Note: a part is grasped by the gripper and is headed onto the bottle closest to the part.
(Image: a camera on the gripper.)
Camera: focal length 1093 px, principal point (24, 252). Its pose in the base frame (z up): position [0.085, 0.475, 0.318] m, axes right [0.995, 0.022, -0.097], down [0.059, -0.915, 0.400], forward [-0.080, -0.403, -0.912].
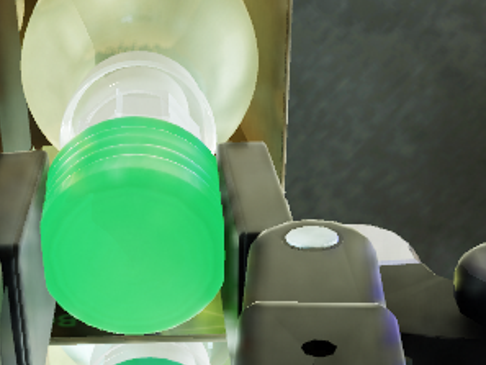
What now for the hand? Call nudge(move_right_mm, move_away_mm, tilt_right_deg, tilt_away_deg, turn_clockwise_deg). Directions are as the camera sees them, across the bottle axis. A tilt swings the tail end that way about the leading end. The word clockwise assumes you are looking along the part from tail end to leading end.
nudge(0.2, 0.2, 1, -8, 0)

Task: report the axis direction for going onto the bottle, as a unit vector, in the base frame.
[0.00, 0.00, -1.00]

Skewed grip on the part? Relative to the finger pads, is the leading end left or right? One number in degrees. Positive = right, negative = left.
1

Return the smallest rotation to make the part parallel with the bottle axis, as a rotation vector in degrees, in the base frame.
[-8, 1, 0]

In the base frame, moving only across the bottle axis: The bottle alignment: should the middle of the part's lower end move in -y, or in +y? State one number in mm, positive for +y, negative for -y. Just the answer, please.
-0.2
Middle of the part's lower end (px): (134, 193)
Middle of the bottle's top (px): (136, 176)
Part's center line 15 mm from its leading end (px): (132, 248)
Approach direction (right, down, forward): [0.10, -0.40, 0.91]
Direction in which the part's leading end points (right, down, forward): [0.11, -0.52, 0.85]
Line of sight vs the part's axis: 28°
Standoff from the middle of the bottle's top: 7.6 mm
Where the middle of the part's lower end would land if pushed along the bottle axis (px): (135, 175)
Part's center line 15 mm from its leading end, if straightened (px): (134, 234)
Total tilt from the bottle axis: 8°
